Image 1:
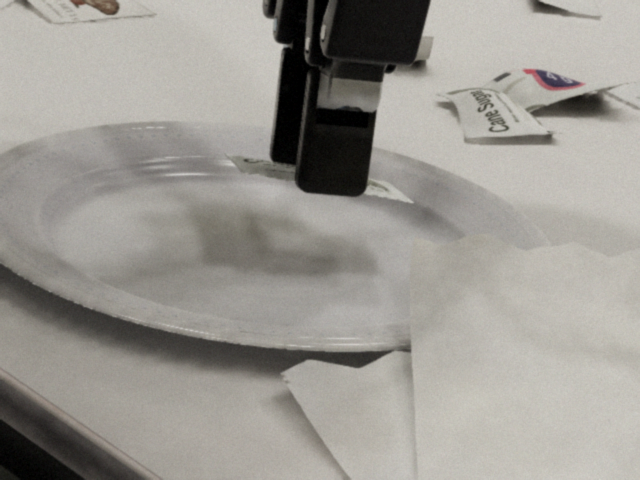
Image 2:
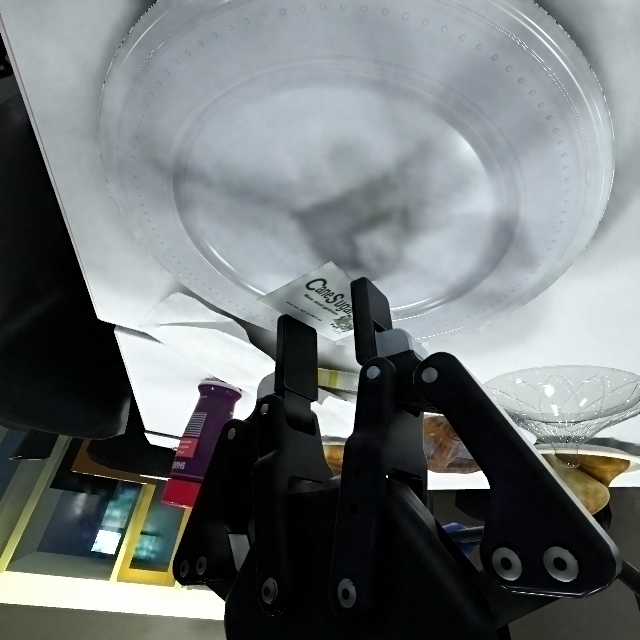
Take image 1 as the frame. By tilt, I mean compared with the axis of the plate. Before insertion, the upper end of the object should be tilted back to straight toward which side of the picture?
Left

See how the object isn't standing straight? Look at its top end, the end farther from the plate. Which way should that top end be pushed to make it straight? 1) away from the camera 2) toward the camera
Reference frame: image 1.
2

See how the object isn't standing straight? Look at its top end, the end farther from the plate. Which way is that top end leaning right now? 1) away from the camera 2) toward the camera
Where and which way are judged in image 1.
1

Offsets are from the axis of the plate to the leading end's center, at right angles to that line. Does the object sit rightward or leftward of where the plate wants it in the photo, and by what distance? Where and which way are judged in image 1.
Rightward, 15.3 mm

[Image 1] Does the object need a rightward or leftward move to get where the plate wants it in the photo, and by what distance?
Leftward, 15.3 mm

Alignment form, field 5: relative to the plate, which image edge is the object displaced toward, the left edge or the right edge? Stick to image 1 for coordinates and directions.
Right edge

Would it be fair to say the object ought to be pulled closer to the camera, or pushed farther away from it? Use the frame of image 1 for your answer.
pushed

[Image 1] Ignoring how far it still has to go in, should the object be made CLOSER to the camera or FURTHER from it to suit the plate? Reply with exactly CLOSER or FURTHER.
FURTHER
